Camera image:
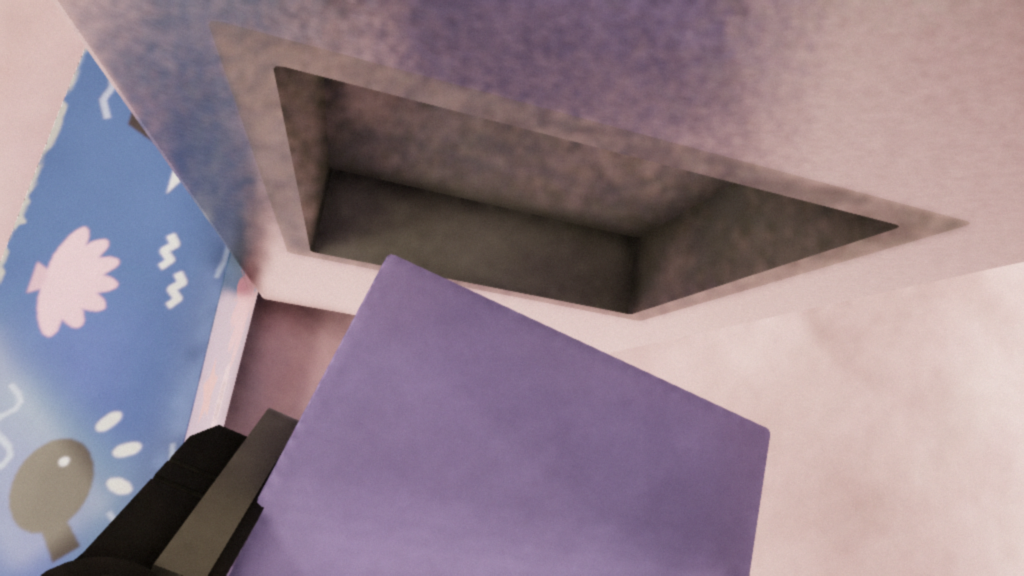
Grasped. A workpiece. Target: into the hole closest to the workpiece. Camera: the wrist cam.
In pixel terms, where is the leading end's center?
(517, 387)

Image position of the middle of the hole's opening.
(529, 242)

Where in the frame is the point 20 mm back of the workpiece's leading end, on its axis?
(484, 483)

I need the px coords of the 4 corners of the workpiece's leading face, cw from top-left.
(390, 247), (773, 428), (587, 465), (343, 360)

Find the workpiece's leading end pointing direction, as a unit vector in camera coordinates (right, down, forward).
[0.31, -0.84, 0.44]

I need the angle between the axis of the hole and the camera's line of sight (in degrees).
72

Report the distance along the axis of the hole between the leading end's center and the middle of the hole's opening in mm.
21 mm

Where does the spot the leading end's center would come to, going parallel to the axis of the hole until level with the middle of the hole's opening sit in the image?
(530, 286)

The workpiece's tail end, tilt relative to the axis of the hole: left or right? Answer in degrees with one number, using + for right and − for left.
-11

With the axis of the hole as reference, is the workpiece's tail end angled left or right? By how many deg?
11° left

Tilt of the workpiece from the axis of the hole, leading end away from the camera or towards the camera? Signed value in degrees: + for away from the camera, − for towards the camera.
14

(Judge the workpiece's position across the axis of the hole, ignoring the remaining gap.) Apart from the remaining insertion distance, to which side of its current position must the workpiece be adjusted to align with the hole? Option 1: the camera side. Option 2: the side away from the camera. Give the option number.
1

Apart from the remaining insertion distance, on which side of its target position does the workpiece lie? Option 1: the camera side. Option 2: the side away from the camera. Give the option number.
2

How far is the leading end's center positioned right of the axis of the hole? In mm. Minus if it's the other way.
1

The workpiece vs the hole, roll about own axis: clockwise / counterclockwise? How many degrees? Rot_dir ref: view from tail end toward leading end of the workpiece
2° clockwise

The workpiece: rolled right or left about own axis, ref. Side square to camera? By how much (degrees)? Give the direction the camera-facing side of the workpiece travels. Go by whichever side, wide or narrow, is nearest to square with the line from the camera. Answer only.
15° right
